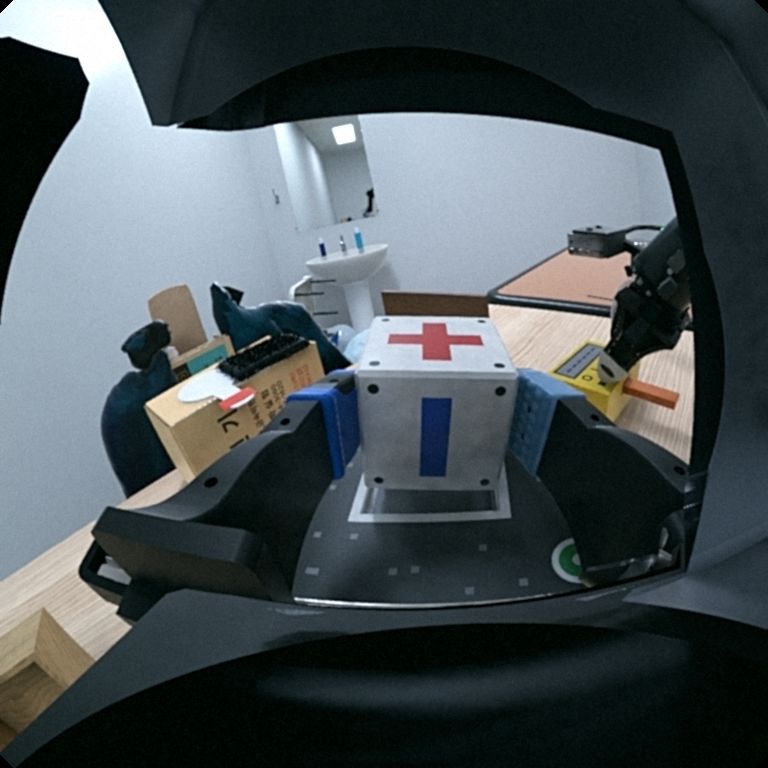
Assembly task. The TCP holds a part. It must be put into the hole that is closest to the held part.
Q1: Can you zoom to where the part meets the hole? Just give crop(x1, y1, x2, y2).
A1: crop(280, 280, 540, 540)
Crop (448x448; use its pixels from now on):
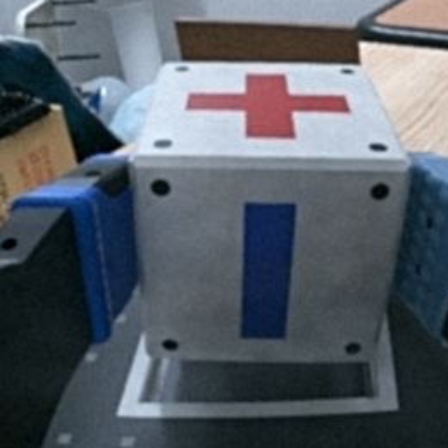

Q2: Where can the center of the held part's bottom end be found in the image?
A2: [260, 291]

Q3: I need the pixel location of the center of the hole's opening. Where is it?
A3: [262, 322]

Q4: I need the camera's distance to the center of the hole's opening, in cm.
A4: 15.1 cm

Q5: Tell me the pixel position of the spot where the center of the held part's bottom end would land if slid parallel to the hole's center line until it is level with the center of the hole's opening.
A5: [262, 311]

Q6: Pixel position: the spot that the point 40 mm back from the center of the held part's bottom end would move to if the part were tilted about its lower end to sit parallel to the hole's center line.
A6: [236, 138]

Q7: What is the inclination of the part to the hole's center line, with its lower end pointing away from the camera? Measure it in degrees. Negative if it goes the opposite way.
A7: 2.4

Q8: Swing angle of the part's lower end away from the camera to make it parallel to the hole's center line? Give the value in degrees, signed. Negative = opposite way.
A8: -2.4

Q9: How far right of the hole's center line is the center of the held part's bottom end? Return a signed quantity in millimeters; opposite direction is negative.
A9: 0

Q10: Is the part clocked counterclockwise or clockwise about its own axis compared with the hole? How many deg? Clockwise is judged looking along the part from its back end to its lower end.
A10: Counterclockwise, 4.0°

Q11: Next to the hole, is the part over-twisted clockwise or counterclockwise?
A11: counterclockwise

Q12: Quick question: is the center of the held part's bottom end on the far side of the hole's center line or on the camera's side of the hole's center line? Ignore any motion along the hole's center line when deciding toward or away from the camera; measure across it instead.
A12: Far side

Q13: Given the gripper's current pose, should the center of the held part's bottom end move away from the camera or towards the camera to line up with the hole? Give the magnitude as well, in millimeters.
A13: Towards, 4 mm

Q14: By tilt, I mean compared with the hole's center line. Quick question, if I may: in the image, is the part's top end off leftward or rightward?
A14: It is off 8.7° rightward.

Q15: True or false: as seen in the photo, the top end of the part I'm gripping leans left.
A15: False

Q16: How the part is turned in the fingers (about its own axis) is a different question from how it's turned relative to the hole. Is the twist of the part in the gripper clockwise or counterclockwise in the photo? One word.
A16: clockwise

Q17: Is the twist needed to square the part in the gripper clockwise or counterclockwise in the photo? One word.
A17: counterclockwise
